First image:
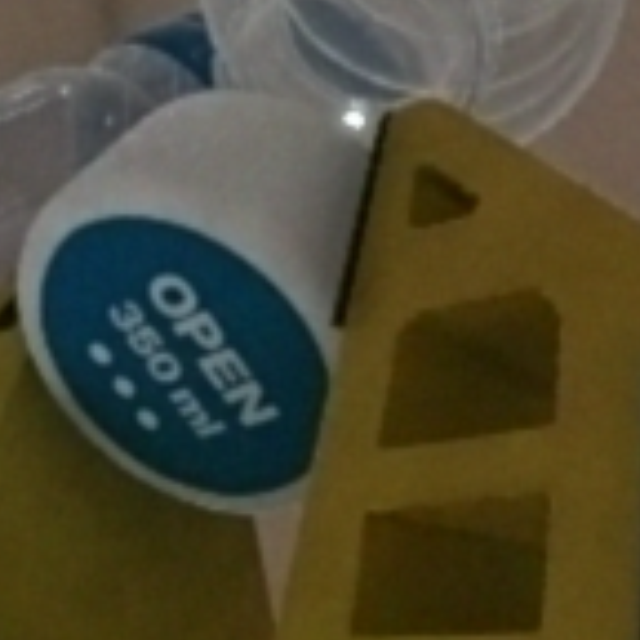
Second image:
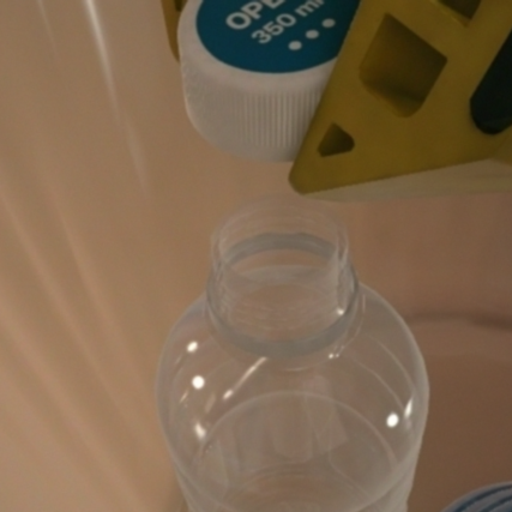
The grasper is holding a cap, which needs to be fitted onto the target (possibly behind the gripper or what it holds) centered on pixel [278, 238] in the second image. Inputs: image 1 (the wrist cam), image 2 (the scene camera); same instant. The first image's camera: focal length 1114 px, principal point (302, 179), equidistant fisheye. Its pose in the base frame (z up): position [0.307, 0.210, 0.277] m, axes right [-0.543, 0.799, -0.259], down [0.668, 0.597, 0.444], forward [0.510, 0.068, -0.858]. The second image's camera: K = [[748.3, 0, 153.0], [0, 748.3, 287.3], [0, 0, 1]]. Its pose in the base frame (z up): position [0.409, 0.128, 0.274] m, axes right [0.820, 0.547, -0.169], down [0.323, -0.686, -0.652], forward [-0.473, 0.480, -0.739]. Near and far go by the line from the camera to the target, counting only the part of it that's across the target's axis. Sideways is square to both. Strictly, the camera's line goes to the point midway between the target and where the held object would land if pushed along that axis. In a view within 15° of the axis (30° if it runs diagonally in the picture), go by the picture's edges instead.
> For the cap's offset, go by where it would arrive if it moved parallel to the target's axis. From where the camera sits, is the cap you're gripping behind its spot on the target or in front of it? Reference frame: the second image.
Behind

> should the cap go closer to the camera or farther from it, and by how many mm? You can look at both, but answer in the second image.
closer to the camera, 2.6 mm

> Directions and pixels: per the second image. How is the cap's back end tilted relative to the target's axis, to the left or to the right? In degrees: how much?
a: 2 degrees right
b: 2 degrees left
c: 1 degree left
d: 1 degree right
a

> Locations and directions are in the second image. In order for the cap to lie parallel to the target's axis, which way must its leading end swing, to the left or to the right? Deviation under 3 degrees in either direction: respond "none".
none

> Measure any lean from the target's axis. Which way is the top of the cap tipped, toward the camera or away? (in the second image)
toward

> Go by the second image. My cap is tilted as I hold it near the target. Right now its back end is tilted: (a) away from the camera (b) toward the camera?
b

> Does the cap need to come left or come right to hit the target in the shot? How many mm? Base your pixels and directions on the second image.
Left, 1.8 mm
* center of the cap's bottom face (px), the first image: (265, 263)
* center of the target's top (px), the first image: (326, 93)
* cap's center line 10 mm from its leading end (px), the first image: (208, 329)
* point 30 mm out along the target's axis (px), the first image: (239, 232)
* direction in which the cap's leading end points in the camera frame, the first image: [0.40, -0.44, 0.80]
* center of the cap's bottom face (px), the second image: (280, 91)
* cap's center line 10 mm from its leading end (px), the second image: (279, 40)
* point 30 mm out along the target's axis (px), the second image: (269, 106)
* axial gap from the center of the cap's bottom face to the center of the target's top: 30.8 mm
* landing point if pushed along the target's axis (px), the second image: (287, 228)
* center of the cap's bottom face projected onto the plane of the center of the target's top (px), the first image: (349, 113)

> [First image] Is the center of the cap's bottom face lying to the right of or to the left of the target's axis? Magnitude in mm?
3.1 mm right

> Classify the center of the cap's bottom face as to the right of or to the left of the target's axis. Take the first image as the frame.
right
